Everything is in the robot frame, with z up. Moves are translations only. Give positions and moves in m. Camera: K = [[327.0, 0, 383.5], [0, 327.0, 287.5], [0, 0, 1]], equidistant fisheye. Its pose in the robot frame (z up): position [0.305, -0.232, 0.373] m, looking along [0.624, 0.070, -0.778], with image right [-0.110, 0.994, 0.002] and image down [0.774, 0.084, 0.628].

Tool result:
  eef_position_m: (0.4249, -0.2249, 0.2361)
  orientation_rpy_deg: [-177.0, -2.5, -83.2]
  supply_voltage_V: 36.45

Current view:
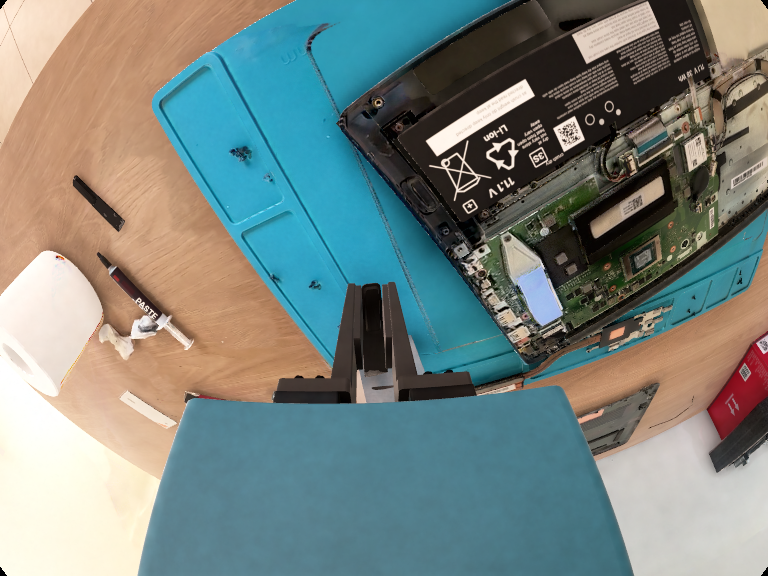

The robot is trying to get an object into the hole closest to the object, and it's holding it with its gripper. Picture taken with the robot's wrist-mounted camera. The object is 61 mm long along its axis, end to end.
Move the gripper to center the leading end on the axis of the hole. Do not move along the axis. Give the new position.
(0.4251, -0.2183, 0.2355)
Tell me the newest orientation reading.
[-177.0, -2.5, -83.2]
